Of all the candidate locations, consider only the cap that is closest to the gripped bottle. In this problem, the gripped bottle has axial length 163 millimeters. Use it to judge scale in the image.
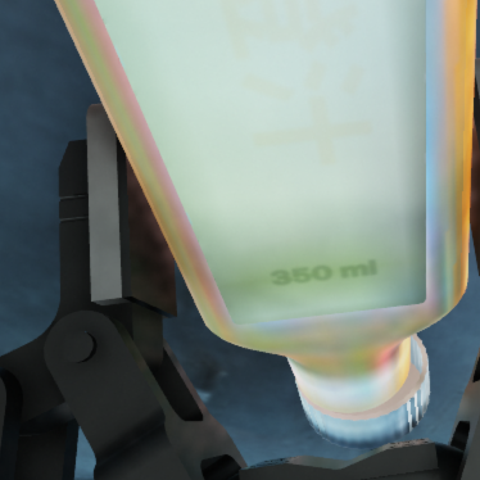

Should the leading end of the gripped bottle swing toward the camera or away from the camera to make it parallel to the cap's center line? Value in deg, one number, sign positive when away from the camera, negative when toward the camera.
-4

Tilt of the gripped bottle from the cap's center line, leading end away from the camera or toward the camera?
away

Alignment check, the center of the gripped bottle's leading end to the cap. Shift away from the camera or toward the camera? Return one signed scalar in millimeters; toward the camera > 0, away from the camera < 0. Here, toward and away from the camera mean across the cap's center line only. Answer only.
-5.6

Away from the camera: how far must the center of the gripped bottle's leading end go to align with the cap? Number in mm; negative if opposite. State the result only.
5.6

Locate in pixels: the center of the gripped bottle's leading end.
(352, 362)

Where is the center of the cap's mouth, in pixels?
(361, 363)

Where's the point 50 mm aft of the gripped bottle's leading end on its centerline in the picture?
(327, 235)

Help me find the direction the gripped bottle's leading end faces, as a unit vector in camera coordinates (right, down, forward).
[0.06, 0.68, 0.73]

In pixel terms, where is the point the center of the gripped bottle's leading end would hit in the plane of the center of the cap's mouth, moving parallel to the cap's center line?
(356, 379)
